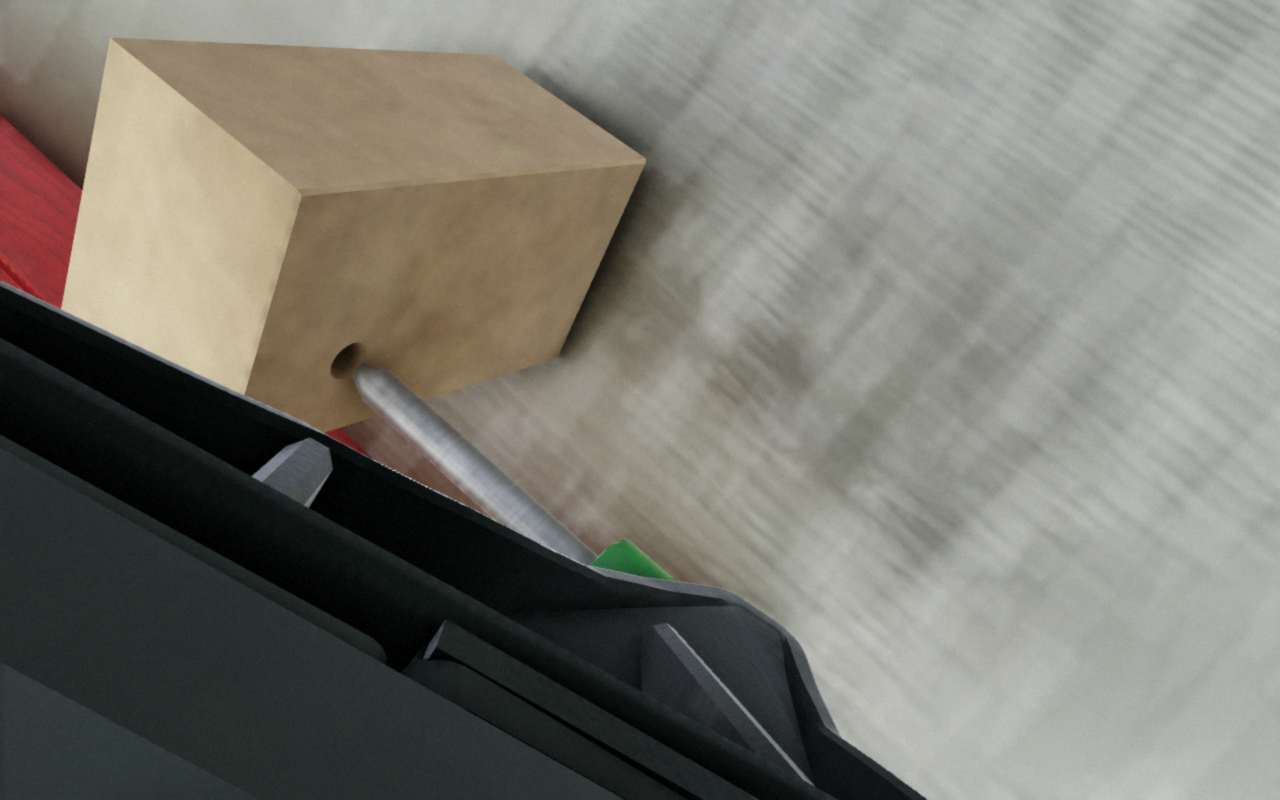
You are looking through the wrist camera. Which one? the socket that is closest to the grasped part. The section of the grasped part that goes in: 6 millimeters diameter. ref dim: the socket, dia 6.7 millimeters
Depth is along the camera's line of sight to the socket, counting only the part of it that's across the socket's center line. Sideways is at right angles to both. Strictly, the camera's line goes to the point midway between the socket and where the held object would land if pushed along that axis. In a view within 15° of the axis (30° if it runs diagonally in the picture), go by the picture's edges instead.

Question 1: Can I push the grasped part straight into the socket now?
No. Swing the grasped part's tail end 3 deg closer to the camera, pivoting on its leading end. Move the grasped part 3 mm closer to the camera. Then slide it straight in.
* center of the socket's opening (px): [348, 360]
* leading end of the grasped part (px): [359, 369]
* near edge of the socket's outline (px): [339, 352]
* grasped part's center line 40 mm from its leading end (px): [548, 540]
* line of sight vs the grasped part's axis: 62 deg
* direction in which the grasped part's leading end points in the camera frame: [-0.74, -0.61, 0.28]
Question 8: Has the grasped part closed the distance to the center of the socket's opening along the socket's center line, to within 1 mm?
yes
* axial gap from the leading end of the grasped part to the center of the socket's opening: 0 mm
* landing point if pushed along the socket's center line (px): [357, 368]
